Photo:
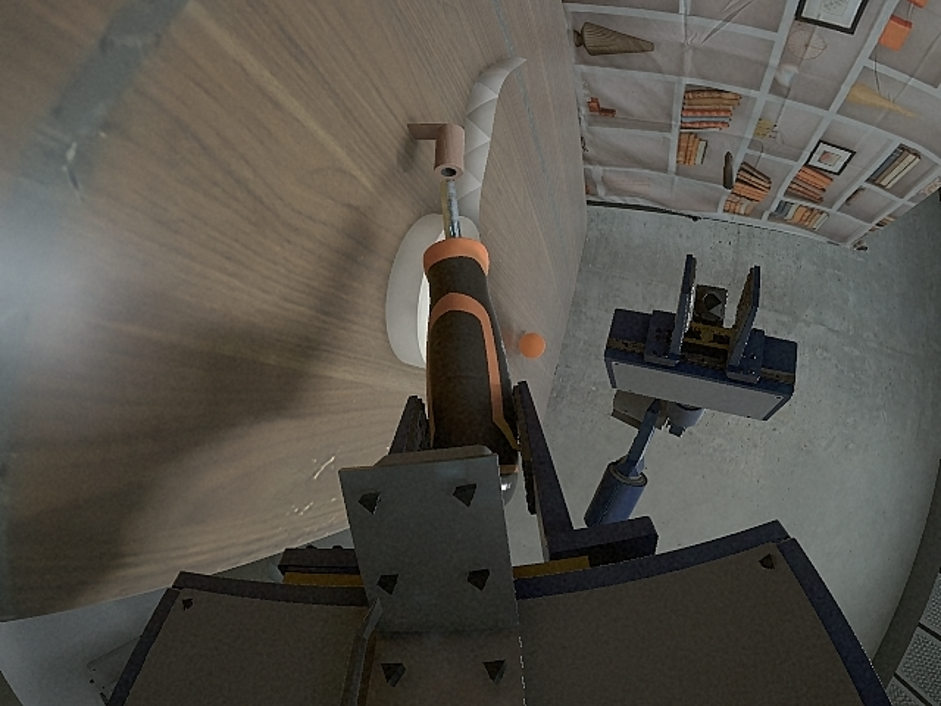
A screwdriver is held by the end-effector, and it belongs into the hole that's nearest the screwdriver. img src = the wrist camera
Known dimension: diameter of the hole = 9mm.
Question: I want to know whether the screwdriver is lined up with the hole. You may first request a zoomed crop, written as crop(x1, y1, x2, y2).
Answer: crop(370, 110, 520, 260)
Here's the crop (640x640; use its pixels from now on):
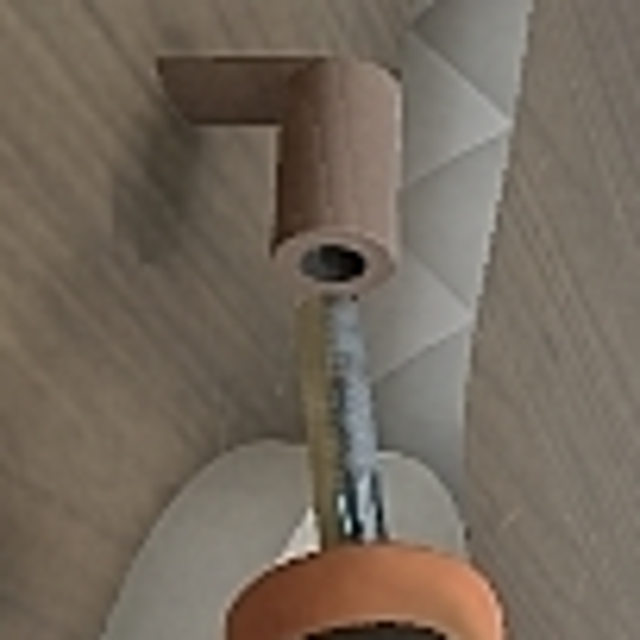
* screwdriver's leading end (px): (328, 312)
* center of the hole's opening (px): (333, 264)
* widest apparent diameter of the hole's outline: 66 px
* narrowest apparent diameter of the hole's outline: 35 px
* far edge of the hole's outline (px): (332, 282)
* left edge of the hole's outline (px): (300, 263)
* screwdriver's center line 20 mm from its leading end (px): (340, 426)
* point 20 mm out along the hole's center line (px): (328, 387)
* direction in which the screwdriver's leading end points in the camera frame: [-0.11, -0.93, 0.35]
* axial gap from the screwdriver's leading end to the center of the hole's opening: 12.2 mm
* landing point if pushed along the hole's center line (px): (330, 238)
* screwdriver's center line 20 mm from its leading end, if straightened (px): (323, 444)
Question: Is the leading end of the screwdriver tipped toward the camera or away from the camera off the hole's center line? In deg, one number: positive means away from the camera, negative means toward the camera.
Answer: 12
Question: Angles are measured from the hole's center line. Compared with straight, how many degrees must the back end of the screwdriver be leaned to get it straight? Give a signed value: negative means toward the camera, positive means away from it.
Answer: +12°
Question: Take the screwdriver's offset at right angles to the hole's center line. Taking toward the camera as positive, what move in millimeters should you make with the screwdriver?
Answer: -6.5 mm
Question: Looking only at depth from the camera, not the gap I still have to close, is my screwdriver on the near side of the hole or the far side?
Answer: It's on the near side.
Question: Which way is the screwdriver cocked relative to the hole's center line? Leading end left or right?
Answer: left
